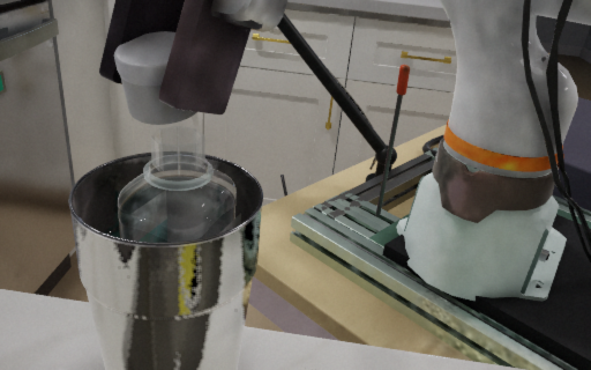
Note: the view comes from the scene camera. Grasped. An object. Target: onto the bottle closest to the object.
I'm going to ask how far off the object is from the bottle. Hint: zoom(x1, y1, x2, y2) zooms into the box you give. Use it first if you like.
zoom(50, 0, 240, 190)
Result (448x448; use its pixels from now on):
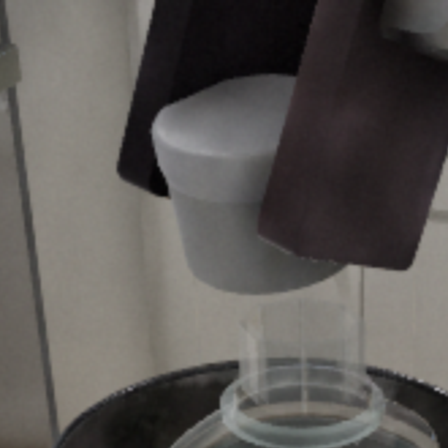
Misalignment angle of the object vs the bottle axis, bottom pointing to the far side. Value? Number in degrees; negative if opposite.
10
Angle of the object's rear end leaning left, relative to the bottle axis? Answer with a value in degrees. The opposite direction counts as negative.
9
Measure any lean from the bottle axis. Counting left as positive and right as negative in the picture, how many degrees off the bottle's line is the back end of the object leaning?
9°
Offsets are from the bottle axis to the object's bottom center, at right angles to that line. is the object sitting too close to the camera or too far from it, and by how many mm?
too close to the camera, 10.1 mm
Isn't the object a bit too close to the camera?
Yes
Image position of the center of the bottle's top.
(302, 321)
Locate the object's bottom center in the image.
(276, 247)
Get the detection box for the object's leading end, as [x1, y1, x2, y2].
[187, 203, 364, 296]
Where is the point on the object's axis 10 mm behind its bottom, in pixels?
(261, 178)
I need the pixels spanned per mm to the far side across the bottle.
2.7
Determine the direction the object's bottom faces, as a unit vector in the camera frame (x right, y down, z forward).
[0.02, 0.76, 0.65]
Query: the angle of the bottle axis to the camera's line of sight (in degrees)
67
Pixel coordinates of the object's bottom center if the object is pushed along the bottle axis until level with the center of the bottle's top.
(279, 350)
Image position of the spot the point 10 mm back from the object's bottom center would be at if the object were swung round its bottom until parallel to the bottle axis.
(274, 172)
